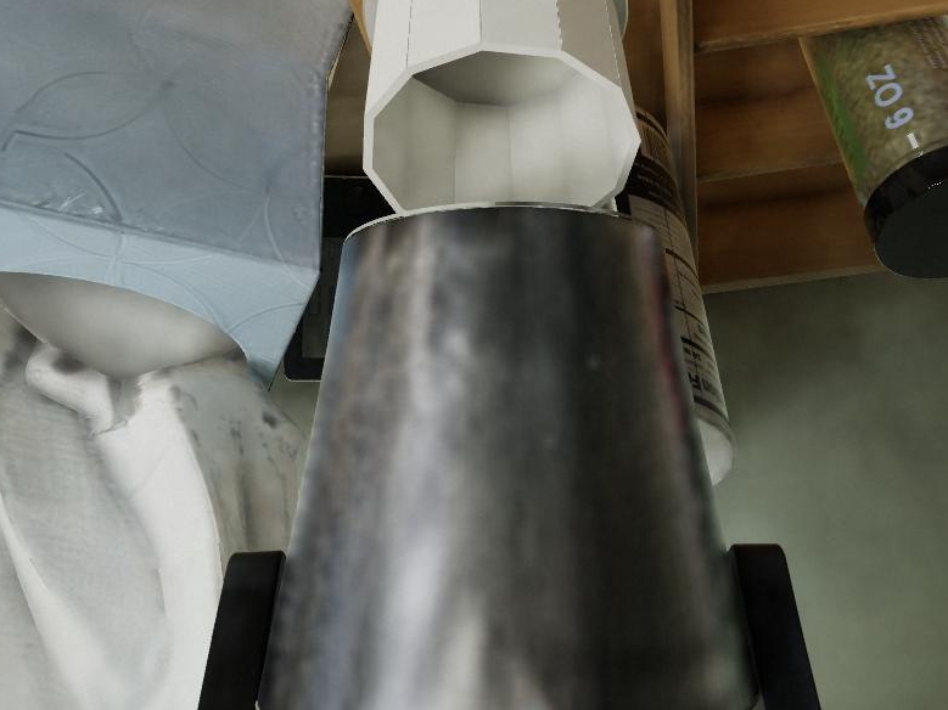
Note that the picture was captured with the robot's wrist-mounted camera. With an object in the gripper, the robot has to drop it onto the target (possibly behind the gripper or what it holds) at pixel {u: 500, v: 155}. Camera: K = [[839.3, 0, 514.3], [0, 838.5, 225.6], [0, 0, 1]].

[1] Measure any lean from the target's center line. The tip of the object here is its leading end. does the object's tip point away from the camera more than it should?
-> no
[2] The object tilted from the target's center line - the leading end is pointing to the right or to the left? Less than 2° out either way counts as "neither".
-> neither
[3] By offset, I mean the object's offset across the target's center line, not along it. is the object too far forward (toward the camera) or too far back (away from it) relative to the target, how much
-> too far back, 8.1 mm
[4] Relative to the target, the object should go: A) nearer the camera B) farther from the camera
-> A
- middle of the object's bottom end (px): (503, 248)
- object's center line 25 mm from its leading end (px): (506, 417)
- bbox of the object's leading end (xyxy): [342, 200, 663, 281]
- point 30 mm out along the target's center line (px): (506, 317)
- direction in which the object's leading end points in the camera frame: [-0.02, -0.96, 0.27]
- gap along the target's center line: 11.9 mm
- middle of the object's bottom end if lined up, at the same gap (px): (502, 213)
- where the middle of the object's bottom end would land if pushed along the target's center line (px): (501, 191)
